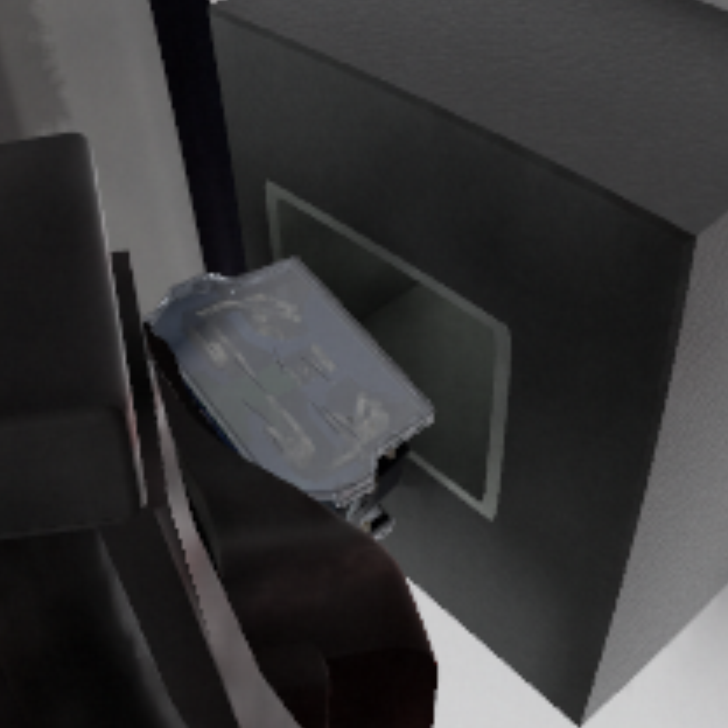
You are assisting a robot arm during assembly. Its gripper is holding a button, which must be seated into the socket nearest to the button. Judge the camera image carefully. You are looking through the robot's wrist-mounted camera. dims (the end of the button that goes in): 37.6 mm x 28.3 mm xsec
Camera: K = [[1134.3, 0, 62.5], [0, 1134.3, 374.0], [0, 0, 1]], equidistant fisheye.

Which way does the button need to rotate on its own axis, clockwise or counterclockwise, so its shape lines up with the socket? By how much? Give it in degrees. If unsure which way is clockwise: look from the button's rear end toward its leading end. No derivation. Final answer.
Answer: 13° counterclockwise
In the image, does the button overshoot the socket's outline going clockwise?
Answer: Yes.
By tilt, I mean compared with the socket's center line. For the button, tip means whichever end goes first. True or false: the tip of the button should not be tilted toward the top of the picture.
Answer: False
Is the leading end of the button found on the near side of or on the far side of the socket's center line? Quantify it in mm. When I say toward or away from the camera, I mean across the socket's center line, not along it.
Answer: 8.0 mm to the far side
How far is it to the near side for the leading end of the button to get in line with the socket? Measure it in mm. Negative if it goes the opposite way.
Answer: 8.0
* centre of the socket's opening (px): (381, 347)
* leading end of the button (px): (347, 396)
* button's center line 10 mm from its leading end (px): (287, 426)
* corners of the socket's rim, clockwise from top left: (275, 193), (497, 331), (483, 506), (293, 360)
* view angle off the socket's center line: 60°
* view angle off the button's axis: 62°
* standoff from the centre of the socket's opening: 3.9 mm
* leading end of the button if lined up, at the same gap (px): (359, 362)
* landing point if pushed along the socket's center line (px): (368, 382)
